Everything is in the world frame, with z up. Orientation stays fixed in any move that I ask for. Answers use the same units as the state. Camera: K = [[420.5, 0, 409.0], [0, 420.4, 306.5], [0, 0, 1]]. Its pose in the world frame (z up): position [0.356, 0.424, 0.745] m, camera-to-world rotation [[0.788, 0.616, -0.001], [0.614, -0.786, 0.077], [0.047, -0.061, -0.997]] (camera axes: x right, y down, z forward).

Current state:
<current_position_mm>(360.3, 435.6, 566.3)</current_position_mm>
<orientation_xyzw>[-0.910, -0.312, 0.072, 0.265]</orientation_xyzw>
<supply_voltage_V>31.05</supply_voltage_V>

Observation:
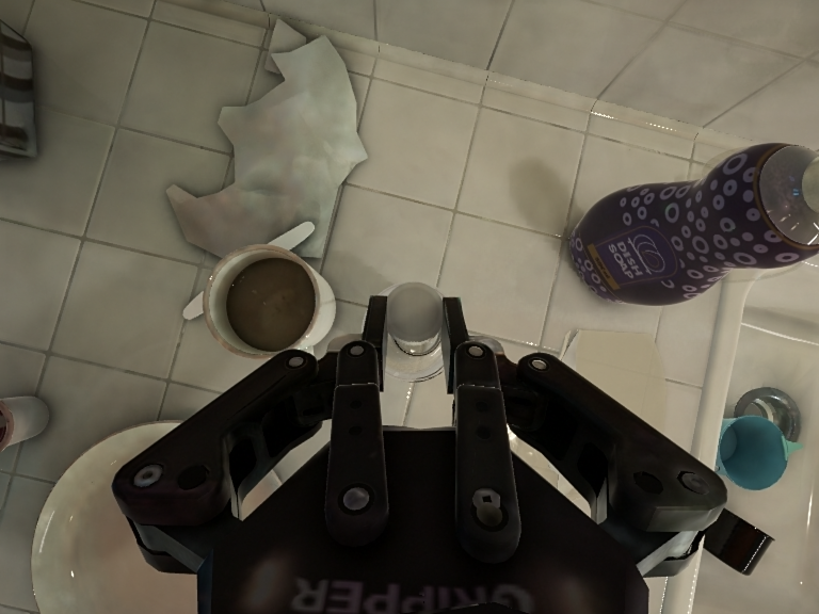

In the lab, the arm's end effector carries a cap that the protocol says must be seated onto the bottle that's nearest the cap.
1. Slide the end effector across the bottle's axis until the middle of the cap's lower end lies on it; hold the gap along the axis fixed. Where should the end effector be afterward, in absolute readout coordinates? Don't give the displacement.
(367.3, 433.1, 566.3)

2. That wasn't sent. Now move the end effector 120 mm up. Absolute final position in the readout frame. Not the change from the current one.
(360.3, 435.6, 686.3)
